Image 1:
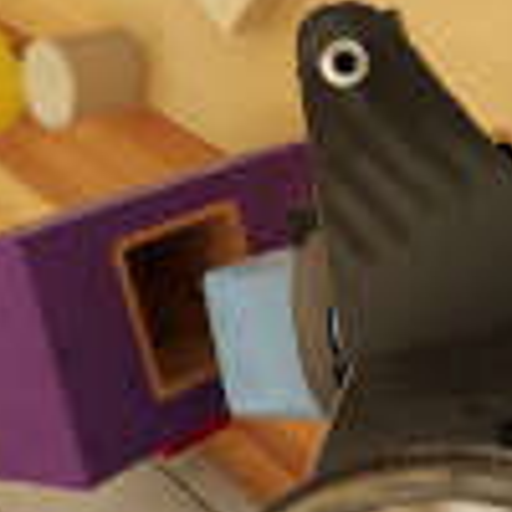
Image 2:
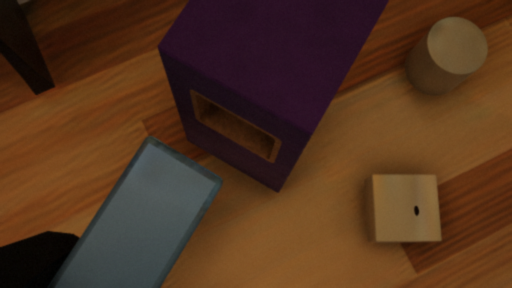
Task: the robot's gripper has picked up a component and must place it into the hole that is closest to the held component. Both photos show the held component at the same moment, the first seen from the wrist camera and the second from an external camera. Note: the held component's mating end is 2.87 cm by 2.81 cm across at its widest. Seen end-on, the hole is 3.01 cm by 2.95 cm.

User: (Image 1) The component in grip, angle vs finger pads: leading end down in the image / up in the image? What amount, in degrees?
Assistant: Hard to tell from this view: somewhere between 13.0° up and 19.0° down. I'd look again from closer, or from another side.
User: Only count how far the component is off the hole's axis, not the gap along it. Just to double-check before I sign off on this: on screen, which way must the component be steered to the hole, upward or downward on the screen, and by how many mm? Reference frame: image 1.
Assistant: Upward, 7.5 mm
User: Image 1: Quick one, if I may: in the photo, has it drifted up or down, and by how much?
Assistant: Down, 7.5 mm
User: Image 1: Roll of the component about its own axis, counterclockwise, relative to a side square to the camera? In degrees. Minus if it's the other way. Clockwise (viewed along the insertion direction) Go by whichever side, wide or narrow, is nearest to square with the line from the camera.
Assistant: 11.7
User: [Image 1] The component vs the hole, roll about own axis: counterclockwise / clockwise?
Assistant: Clockwise
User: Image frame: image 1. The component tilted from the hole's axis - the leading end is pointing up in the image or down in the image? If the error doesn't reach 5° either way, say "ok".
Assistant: ok
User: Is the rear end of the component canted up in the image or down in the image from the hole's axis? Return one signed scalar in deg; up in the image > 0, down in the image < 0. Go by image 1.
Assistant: 0.4
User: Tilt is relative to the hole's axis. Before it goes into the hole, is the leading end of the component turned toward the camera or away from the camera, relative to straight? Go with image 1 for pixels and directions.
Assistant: toward
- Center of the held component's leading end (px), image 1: (260, 327)
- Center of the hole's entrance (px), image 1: (197, 295)
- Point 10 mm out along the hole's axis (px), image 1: (227, 292)
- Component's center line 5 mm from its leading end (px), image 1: (278, 326)
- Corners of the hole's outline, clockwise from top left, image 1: (121, 249), (229, 209), (265, 336), (162, 389)
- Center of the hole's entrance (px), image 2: (234, 129)
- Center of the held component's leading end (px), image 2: (188, 161)
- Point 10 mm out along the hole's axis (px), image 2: (219, 153)
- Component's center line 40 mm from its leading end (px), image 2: (121, 266)
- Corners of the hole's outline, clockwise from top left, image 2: (195, 93), (275, 139), (269, 160), (200, 120)
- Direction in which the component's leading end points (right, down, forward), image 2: [0.51, -0.84, 0.18]
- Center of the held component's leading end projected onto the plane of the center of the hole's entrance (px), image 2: (215, 117)
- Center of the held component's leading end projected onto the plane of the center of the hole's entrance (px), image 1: (205, 330)
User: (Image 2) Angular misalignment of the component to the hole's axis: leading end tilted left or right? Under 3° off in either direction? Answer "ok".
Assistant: ok
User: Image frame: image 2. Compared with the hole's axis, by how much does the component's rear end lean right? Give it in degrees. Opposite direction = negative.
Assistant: 0.0
